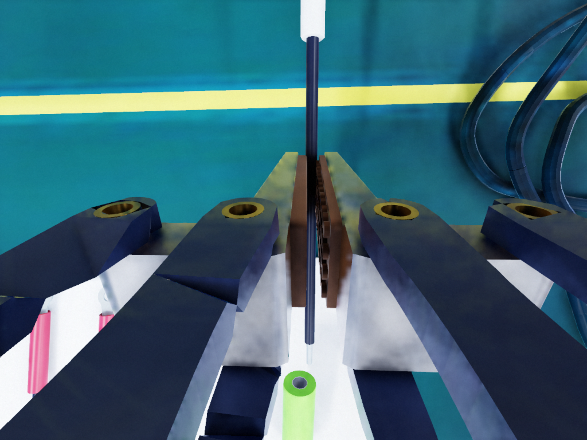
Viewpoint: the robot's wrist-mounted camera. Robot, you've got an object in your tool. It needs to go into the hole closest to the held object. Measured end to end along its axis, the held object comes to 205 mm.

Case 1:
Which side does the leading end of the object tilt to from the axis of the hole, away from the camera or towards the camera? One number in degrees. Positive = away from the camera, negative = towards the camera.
-1
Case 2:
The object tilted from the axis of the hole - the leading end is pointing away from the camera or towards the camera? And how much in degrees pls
towards, 1 deg
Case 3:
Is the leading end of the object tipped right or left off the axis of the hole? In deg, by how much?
right, 2 deg
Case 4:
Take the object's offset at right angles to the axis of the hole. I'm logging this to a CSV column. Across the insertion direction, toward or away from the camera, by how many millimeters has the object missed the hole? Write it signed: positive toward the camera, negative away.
-2.0
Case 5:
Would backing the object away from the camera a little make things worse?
Yes
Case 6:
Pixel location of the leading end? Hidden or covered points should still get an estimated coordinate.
[309, 362]
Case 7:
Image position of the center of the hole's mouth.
[299, 382]
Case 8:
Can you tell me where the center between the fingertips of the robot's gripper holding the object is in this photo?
[311, 184]
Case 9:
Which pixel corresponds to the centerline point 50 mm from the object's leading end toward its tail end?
[310, 246]
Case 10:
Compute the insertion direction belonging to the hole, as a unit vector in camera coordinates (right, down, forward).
[-0.03, 0.97, 0.24]
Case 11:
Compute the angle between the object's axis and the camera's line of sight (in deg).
50 deg
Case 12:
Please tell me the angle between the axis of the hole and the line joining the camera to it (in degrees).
46 deg
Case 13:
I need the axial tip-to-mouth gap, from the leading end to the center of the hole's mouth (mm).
8.2 mm
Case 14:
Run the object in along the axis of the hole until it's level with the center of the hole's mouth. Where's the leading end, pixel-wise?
[308, 379]
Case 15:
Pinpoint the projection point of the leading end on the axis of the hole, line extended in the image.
[300, 365]
